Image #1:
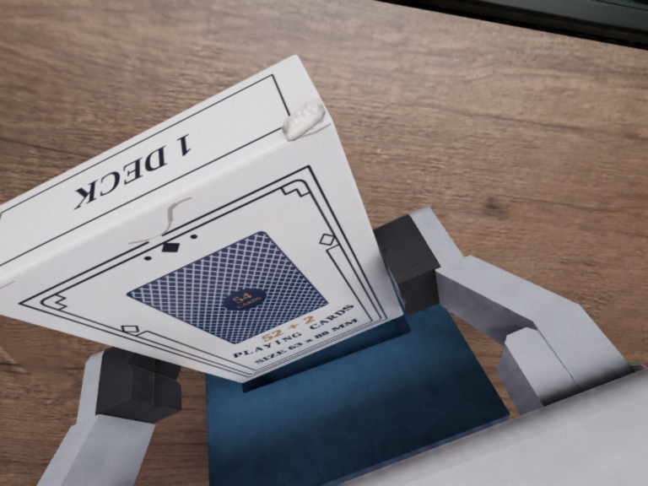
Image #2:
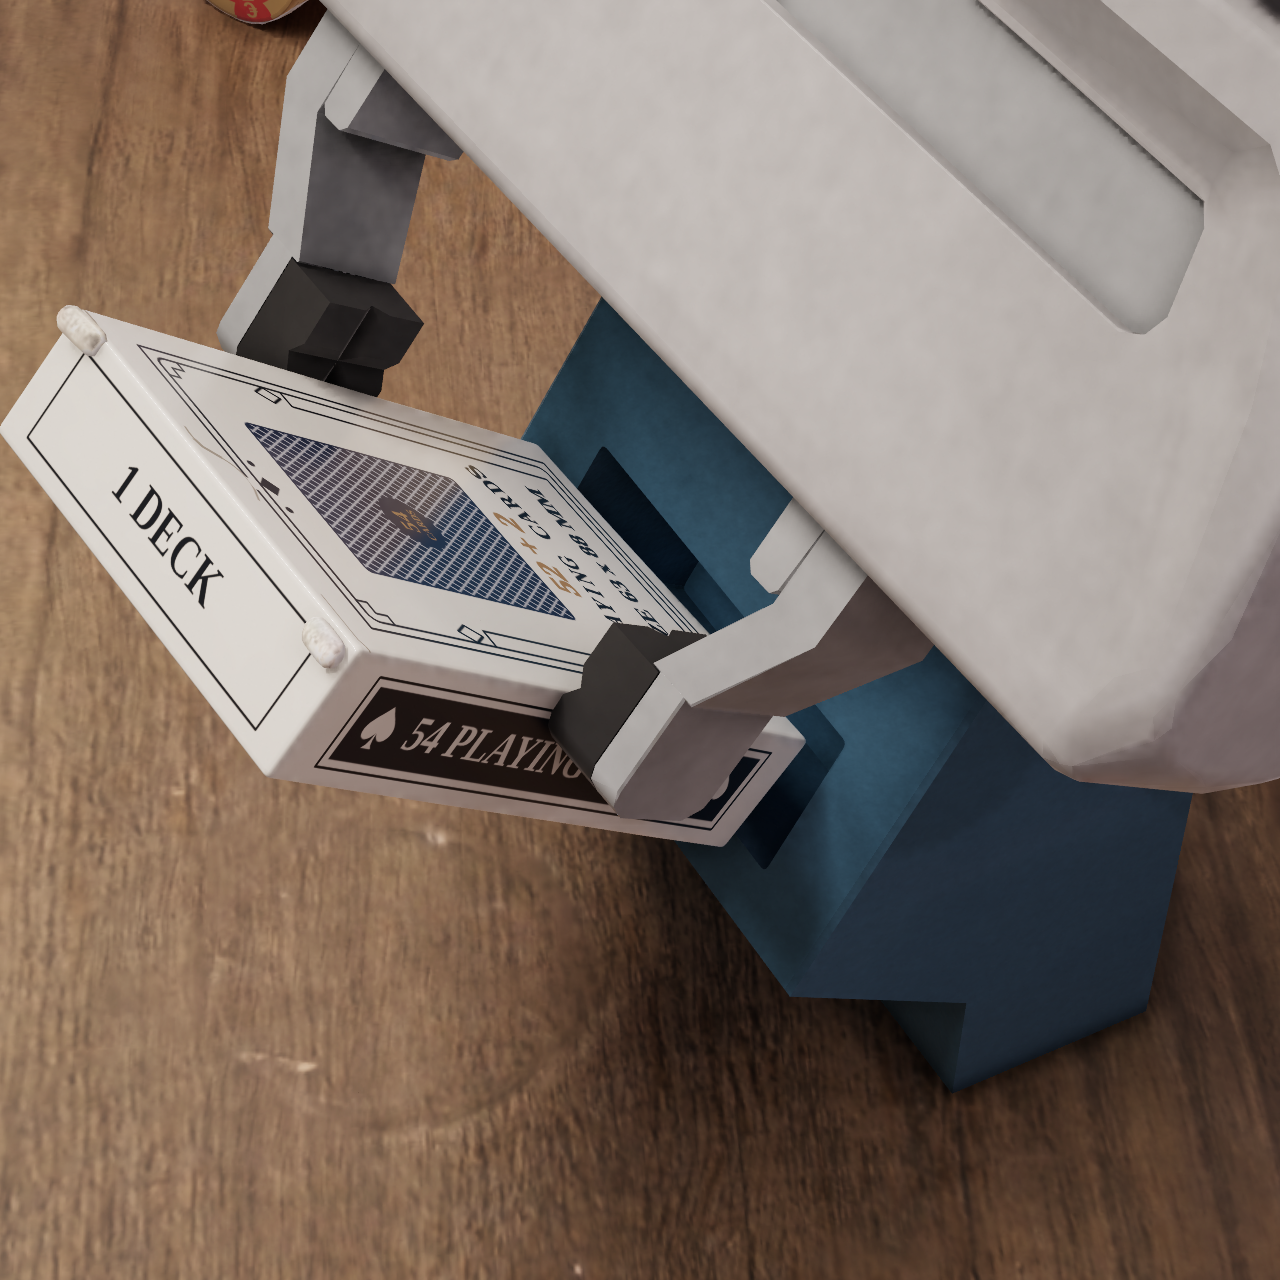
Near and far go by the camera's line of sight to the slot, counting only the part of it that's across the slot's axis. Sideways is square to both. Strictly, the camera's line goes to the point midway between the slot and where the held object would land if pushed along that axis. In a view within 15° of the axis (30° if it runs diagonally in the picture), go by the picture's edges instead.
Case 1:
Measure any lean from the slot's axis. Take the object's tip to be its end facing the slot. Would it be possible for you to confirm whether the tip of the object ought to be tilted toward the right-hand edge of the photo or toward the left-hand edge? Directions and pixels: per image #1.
It ought to be tilted toward the left-hand edge.

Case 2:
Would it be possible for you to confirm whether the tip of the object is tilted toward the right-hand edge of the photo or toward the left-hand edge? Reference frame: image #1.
It is tilted toward the right-hand edge.

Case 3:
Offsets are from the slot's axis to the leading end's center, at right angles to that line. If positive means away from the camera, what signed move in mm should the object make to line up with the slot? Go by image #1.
+0.6 mm

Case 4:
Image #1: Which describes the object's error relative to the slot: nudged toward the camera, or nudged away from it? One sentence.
It's nudged toward the camera.

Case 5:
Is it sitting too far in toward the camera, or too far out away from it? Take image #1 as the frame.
Too far in toward the camera

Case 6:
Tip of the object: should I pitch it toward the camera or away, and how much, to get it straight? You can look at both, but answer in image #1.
Toward, 8°

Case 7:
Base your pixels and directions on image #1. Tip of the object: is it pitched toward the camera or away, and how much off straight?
Away, 8°

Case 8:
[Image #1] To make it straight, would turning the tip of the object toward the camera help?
Yes
